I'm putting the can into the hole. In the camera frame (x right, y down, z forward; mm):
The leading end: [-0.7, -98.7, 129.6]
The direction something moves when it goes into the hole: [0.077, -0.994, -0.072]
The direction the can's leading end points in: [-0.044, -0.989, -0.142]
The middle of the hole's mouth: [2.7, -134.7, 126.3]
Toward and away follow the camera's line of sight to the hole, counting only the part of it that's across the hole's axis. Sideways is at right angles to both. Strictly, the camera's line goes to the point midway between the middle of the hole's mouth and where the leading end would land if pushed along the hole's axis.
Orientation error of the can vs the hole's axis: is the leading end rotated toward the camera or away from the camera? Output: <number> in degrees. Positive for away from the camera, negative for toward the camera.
-4
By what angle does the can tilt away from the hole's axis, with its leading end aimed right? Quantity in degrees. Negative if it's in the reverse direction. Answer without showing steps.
-7
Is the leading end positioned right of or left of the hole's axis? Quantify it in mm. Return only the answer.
left, 1 mm
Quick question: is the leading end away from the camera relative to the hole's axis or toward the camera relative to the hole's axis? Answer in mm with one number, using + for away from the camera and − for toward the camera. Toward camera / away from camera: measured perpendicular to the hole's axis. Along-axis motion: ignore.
1
